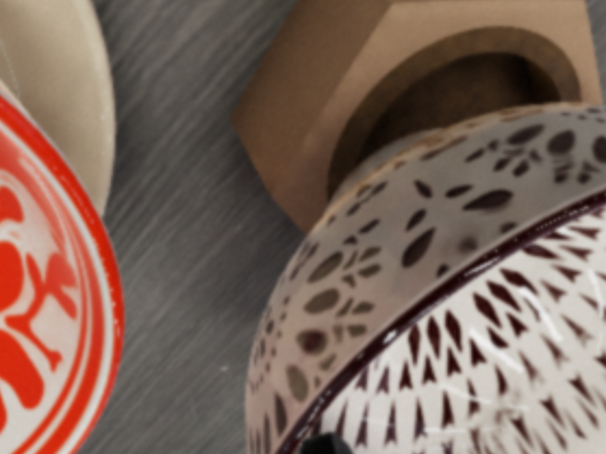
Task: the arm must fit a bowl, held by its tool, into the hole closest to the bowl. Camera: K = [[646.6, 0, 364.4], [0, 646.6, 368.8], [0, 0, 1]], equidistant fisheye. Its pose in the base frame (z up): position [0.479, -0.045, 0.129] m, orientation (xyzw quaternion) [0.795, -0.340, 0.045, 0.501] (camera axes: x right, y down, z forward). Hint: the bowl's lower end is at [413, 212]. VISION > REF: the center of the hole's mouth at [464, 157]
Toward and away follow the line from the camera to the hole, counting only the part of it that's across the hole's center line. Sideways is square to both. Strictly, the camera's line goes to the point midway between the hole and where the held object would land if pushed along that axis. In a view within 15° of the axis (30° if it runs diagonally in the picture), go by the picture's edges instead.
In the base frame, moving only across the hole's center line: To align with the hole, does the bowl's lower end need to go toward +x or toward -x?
+x

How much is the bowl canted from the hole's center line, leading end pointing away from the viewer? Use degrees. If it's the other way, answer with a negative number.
+1

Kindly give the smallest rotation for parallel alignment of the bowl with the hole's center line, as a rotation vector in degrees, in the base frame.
[1, 0, 0]

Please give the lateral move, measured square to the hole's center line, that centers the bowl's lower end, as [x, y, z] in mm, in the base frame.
[17.2, 2.5, 0.0]

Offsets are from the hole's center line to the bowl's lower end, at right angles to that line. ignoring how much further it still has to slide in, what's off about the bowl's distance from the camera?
it's too far

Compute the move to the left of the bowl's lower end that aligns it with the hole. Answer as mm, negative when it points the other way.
-17.2
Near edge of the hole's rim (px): [411, 84]
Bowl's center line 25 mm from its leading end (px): [467, 286]
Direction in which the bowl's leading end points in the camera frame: [-0.40, -0.76, 0.52]
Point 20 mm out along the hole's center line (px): [511, 212]
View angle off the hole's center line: 50°
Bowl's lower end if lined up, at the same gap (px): [467, 161]
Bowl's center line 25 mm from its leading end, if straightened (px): [467, 288]
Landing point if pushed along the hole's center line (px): [410, 208]
